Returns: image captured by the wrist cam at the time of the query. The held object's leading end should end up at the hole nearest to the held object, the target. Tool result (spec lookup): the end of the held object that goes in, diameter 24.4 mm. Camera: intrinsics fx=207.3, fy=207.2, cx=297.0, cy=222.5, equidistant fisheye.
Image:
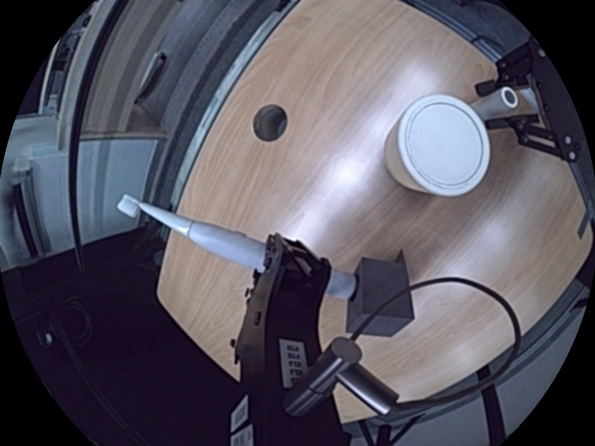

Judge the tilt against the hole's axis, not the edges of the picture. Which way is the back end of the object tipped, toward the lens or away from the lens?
Toward the lens

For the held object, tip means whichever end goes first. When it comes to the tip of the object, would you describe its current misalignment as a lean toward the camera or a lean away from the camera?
Away

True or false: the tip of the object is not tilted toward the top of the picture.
True

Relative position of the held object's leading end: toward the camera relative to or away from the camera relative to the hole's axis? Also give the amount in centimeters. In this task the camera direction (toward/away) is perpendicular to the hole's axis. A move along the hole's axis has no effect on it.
Unclear from this view: probably between 0.10 cm toward and 1.40 cm away. A closer look or another angle would help.

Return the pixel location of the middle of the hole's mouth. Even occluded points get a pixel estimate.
(354, 287)

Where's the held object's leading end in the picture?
(349, 286)

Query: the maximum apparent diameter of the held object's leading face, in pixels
26 px

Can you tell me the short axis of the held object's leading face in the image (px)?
12 px

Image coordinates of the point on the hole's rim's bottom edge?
(351, 302)

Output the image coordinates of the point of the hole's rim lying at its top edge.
(357, 273)

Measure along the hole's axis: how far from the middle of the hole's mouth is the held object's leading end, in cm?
0.42 cm

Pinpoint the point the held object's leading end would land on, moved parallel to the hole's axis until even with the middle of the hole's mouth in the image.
(353, 287)
